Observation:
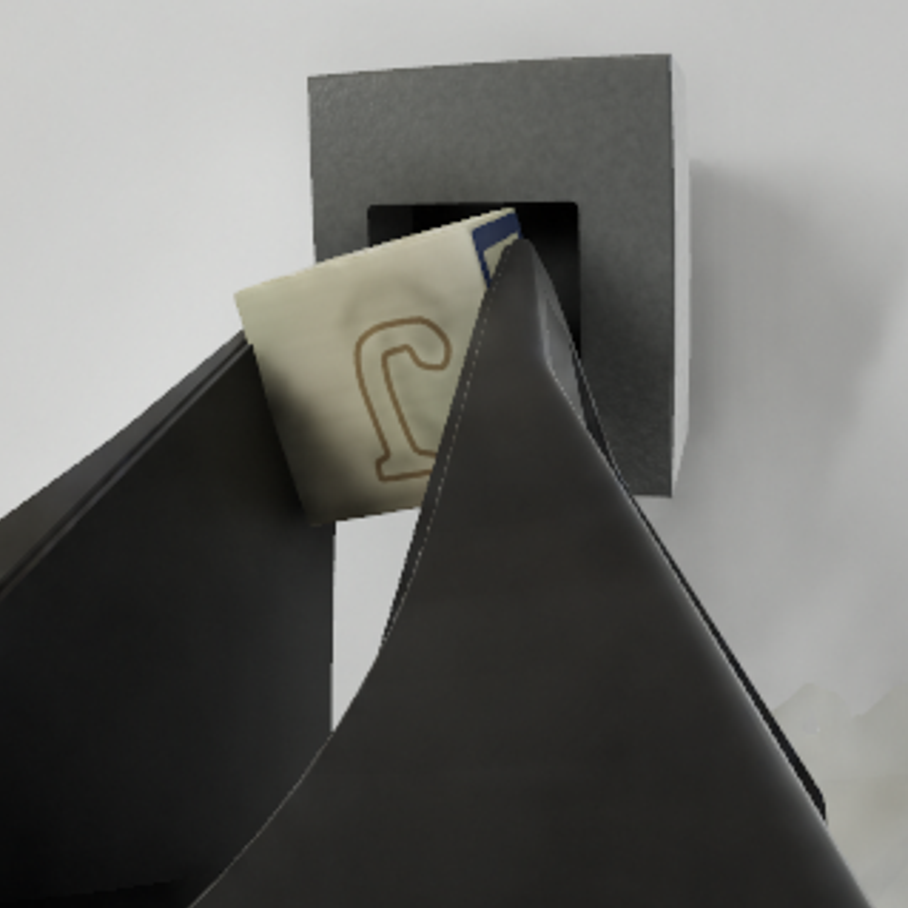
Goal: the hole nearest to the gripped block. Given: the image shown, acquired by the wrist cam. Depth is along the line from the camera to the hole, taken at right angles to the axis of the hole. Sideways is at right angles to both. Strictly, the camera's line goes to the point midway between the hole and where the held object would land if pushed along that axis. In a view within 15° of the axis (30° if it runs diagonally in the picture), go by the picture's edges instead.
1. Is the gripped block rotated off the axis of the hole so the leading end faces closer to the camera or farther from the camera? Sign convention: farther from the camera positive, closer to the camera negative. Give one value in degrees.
4
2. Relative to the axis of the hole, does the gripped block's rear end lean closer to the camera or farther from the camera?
closer
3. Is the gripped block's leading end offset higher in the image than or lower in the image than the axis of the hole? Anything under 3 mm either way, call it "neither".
neither
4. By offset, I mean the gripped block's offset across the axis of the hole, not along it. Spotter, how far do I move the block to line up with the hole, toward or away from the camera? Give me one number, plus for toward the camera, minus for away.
+3.9 mm
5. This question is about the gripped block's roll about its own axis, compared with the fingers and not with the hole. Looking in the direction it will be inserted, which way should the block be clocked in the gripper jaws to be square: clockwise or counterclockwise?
Clockwise
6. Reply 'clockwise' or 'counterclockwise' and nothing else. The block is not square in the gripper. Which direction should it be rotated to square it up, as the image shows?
clockwise
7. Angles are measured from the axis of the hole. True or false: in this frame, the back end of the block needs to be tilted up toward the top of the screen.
True
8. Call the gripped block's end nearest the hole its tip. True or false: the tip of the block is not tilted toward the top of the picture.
False
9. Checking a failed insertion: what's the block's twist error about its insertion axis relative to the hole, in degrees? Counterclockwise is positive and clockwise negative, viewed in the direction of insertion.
15°
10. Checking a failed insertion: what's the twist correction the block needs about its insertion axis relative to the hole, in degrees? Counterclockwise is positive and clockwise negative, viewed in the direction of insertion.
-15°
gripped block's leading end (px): (445, 333)
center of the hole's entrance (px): (472, 313)
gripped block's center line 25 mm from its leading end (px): (392, 378)
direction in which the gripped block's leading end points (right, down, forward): [0.20, -0.11, 0.97]
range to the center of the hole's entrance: 12.3 cm
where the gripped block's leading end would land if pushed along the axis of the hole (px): (452, 329)
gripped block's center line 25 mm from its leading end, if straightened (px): (373, 376)
